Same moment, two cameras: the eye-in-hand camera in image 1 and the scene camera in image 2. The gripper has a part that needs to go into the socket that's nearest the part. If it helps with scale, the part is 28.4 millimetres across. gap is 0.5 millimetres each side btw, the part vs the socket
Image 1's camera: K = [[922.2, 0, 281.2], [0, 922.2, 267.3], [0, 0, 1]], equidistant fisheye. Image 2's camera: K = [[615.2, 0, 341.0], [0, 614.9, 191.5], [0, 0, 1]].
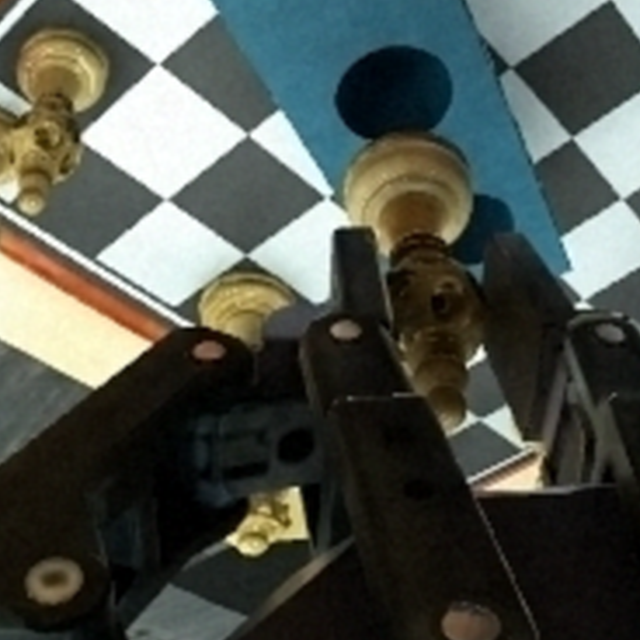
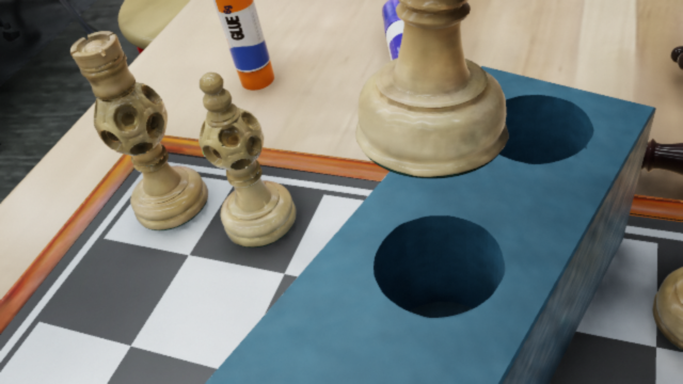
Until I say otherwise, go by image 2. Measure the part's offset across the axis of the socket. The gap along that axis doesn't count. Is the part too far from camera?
Yes
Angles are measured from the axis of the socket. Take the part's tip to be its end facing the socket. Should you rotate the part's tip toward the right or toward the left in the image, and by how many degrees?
Toward the right, 5°
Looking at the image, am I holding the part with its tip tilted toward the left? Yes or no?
Yes
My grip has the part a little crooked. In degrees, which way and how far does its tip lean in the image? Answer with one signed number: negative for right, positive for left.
5°
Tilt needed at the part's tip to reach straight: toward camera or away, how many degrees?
Away, 6°
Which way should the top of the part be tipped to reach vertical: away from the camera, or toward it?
toward
